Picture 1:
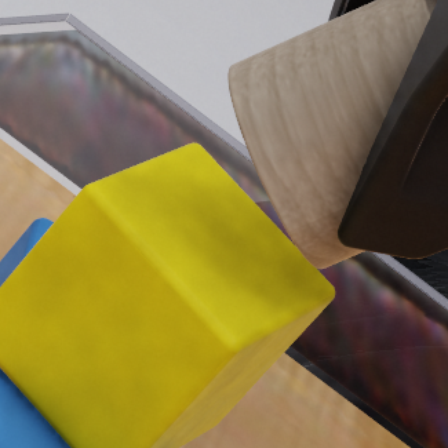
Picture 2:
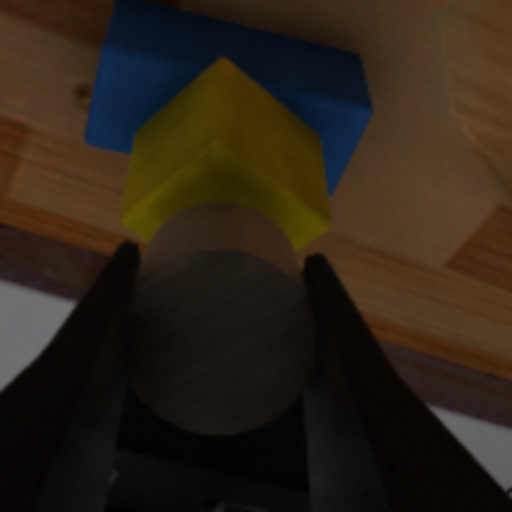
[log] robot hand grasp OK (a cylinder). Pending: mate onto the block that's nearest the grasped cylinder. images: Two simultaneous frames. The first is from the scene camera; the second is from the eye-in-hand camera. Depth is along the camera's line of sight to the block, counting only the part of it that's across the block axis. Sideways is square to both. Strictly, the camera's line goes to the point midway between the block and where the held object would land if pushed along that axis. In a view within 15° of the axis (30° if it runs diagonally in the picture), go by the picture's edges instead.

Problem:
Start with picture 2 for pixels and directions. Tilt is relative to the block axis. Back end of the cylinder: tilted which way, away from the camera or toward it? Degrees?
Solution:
Toward the camera, 29°
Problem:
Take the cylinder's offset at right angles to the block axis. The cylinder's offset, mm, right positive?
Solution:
-1 mm
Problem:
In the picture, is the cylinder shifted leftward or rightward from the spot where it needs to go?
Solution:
It's shifted leftward.
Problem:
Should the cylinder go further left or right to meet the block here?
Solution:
right
